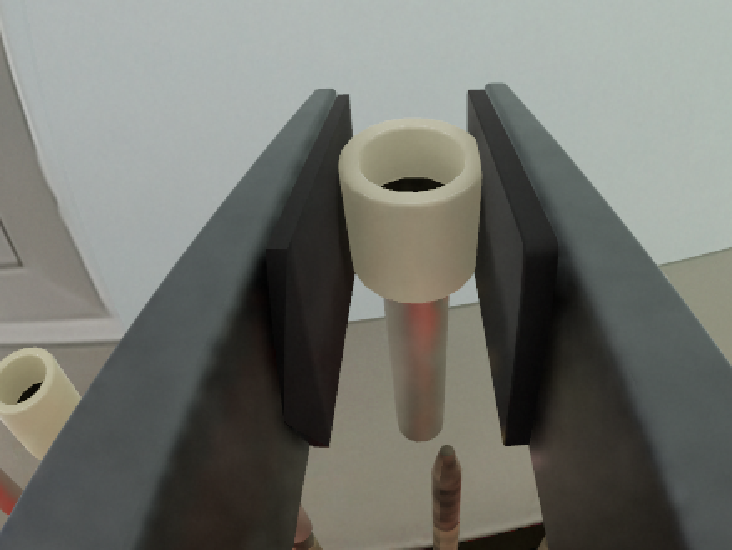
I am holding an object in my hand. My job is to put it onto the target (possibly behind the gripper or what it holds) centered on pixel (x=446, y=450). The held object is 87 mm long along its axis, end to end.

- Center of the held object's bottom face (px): (420, 421)
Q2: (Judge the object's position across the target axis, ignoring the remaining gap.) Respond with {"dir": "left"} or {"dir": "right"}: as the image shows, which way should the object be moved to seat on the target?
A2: {"dir": "right"}
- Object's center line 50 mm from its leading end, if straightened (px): (412, 285)
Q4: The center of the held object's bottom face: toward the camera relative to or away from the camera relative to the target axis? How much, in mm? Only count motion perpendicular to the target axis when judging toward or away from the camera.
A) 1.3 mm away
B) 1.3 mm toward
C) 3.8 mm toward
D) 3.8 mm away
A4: D
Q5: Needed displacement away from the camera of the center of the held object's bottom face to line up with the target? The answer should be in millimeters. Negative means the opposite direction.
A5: -3.8
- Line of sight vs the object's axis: 25°
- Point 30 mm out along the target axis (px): (447, 388)
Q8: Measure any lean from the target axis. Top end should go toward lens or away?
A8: away
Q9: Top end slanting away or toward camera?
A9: toward
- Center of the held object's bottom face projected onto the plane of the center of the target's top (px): (421, 440)
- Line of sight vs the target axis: 30°
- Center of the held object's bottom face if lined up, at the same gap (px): (446, 432)
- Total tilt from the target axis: 8°
